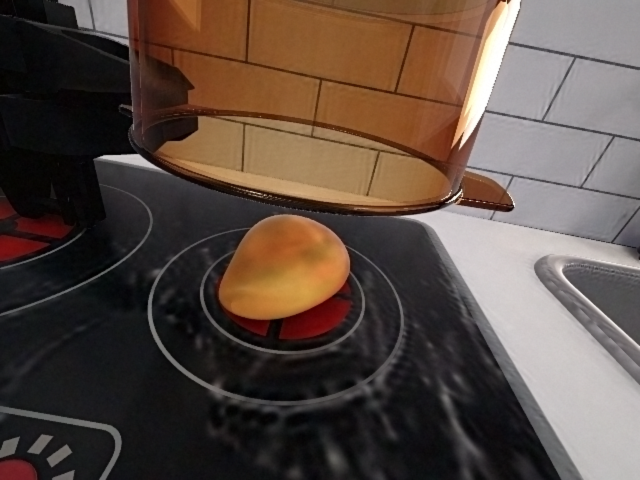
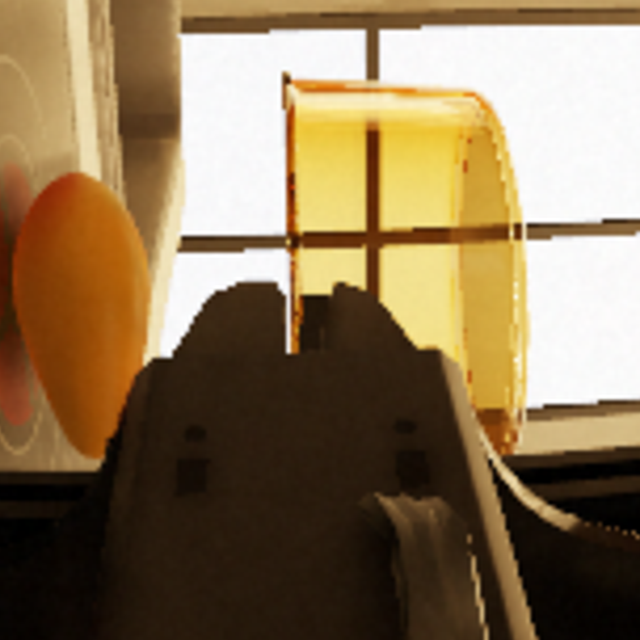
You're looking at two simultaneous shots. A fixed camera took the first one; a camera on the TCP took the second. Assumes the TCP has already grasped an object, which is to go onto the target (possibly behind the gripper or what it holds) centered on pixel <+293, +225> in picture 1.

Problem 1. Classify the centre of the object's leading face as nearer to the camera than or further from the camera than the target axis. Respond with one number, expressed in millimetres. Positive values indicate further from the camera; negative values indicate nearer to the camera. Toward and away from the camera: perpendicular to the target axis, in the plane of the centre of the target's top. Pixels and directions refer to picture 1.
-2.4
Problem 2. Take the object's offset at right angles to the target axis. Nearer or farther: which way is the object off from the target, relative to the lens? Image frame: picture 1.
Nearer
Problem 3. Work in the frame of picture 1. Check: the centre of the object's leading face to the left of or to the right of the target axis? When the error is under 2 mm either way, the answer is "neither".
neither
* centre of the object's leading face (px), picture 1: [306, 148]
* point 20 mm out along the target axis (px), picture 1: [301, 167]
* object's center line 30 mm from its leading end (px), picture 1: [326, 18]
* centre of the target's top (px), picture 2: [148, 292]
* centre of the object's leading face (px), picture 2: [288, 297]
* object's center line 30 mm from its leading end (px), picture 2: [446, 290]
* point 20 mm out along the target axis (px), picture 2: [253, 289]
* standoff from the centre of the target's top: 26.5 mm
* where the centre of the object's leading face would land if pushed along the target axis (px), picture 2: [149, 301]
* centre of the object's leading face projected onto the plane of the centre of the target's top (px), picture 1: [294, 229]
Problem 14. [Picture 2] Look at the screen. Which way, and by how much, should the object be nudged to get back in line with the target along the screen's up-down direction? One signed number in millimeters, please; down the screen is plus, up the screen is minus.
-1.7 mm
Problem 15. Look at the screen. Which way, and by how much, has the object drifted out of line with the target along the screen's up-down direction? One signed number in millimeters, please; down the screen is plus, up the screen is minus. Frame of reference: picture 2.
+1.7 mm
